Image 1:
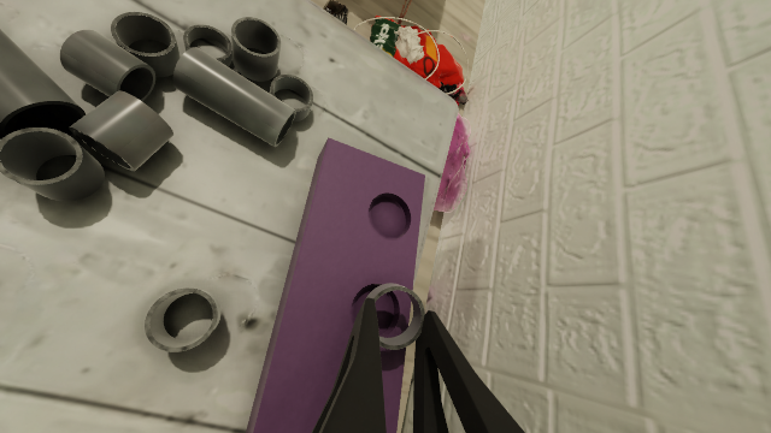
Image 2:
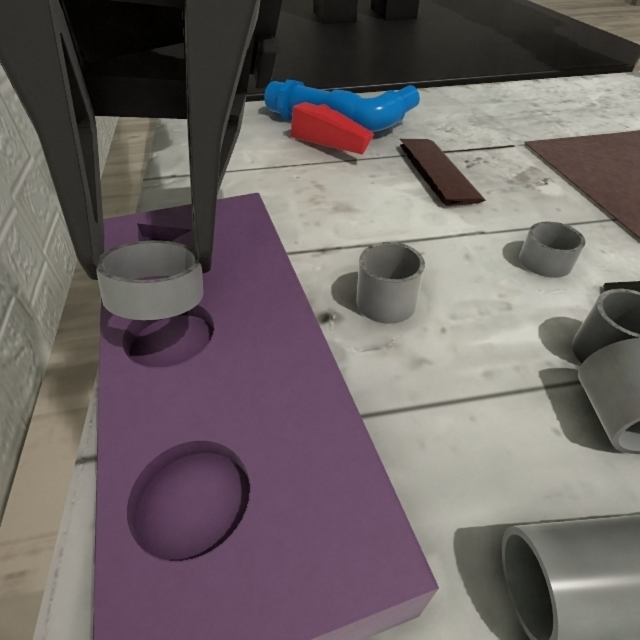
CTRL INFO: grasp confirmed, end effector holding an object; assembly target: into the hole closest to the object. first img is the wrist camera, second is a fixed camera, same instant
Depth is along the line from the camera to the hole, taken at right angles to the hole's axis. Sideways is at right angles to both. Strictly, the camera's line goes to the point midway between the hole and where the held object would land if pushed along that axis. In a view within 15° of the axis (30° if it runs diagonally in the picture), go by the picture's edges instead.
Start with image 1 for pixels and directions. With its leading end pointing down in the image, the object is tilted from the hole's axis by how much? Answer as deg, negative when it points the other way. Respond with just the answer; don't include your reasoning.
-11

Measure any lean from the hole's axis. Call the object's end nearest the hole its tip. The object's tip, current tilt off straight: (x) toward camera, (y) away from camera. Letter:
y

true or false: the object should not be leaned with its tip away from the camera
true
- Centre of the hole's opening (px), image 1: (376, 310)
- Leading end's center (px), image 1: (390, 312)
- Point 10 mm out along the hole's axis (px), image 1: (384, 311)
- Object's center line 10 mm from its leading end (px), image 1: (395, 317)
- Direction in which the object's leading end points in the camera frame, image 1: [-0.24, 0.10, 0.96]
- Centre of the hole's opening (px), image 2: (168, 332)
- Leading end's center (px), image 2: (154, 294)
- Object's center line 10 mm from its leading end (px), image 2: (150, 263)
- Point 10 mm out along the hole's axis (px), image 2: (160, 309)
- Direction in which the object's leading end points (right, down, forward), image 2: [-0.09, 0.84, 0.53]
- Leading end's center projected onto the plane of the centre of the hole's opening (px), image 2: (168, 332)
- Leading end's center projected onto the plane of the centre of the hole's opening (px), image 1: (376, 310)

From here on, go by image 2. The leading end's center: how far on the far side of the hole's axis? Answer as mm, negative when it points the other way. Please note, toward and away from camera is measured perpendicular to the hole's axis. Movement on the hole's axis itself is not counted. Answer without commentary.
0.0
